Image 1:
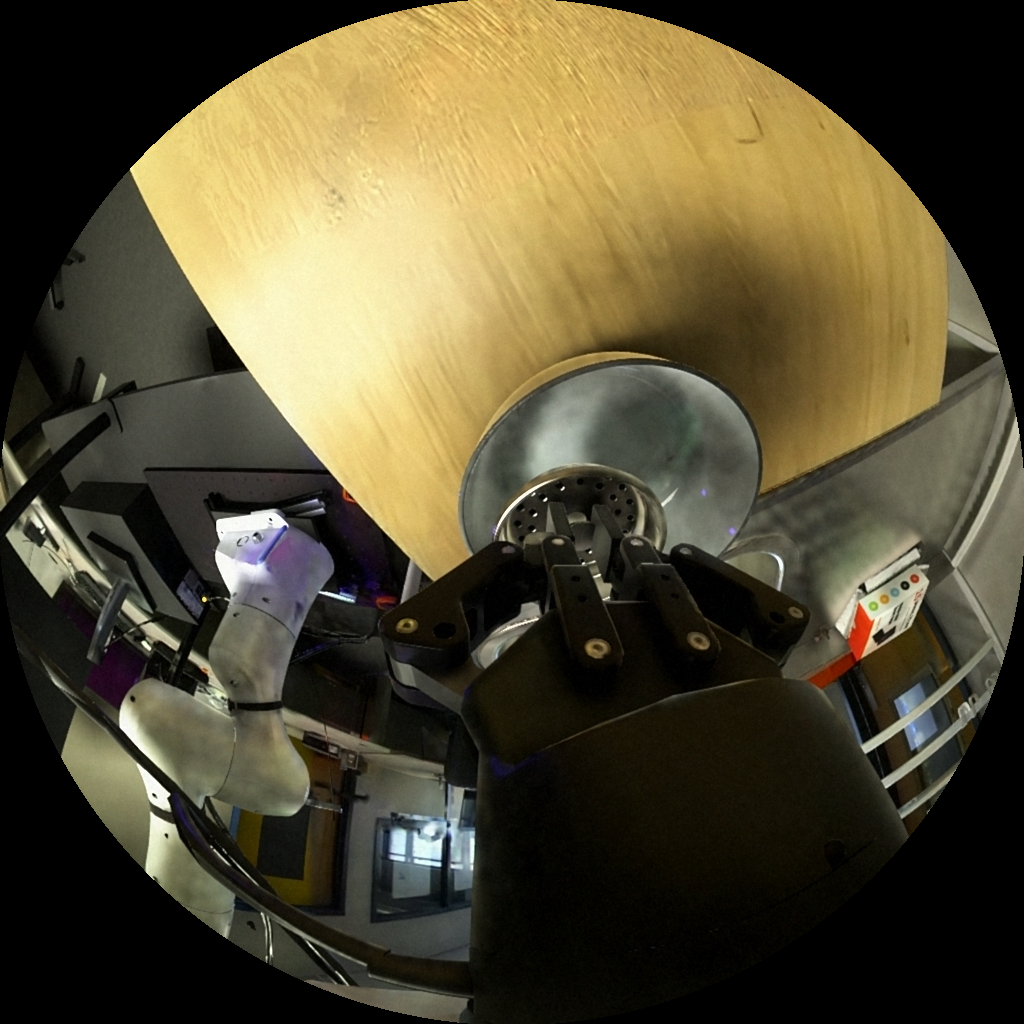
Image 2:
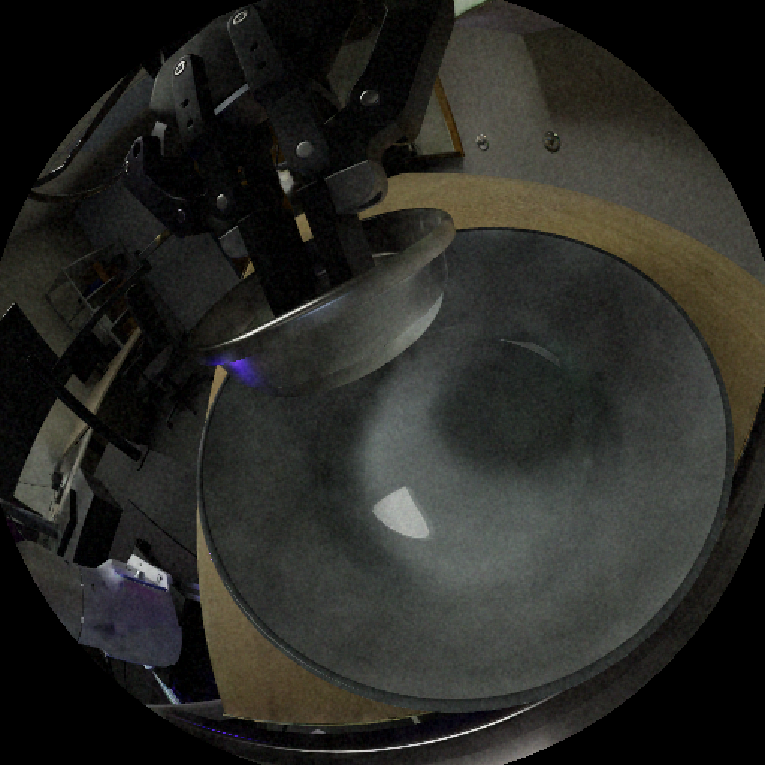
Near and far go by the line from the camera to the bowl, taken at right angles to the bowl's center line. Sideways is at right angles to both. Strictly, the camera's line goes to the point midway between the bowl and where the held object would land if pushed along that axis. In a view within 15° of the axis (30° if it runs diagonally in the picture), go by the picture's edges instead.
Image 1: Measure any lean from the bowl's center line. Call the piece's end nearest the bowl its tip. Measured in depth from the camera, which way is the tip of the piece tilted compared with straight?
Away from the camera
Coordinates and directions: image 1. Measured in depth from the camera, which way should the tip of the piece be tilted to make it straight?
Toward the camera
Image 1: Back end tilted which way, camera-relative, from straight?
Toward the camera.
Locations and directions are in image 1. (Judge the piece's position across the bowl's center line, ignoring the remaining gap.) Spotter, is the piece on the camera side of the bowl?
Yes
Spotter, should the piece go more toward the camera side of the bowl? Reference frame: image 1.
No
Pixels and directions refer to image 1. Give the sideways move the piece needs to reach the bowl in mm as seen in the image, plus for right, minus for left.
+24.7 mm
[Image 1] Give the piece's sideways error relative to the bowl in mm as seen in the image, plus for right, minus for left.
-24.7 mm
